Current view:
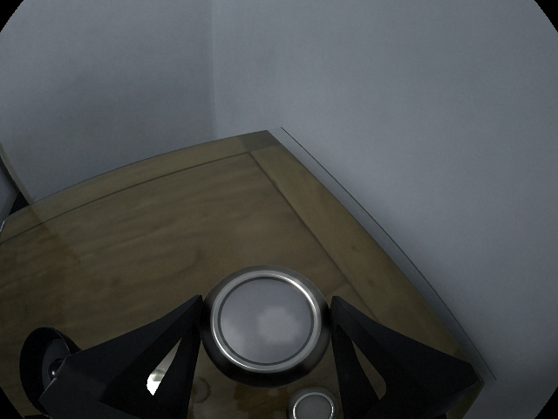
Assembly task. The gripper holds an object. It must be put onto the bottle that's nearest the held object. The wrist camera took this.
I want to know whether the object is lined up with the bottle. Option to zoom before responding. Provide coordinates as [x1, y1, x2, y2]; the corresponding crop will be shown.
[130, 159, 390, 419]
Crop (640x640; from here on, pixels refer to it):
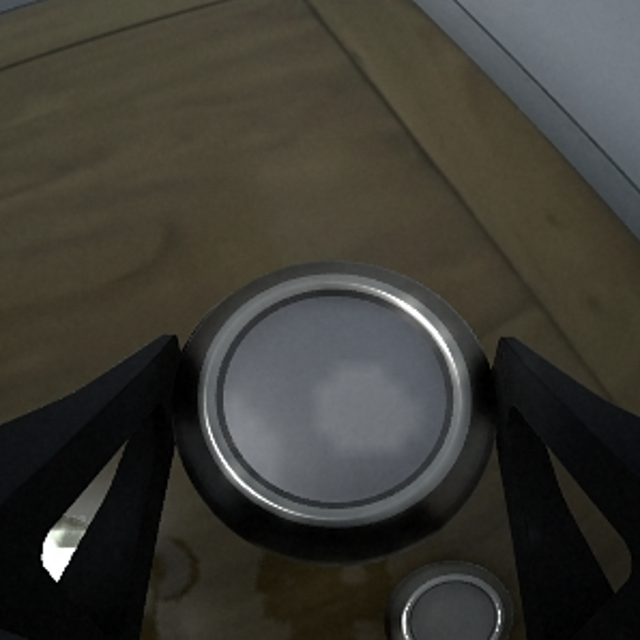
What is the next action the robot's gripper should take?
Move the object 4.3 mm left and 3.7 mm away from the camera. Then slide it straight on.
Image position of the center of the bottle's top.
(313, 393)
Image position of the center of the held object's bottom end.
(334, 410)
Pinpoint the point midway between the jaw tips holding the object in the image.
(335, 364)
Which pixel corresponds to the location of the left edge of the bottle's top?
(169, 384)
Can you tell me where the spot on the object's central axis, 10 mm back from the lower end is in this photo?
(334, 396)
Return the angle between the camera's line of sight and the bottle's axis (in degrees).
16°
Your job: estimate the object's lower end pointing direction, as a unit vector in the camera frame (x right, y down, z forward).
[-0.05, 0.69, 0.72]
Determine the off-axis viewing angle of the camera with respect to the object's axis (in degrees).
15°
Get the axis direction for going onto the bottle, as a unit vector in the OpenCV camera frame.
[-0.07, 0.69, 0.72]
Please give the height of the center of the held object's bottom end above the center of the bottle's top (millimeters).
1.0 mm
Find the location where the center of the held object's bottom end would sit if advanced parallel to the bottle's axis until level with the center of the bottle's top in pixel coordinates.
(334, 411)
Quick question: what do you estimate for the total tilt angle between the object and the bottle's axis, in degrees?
1°
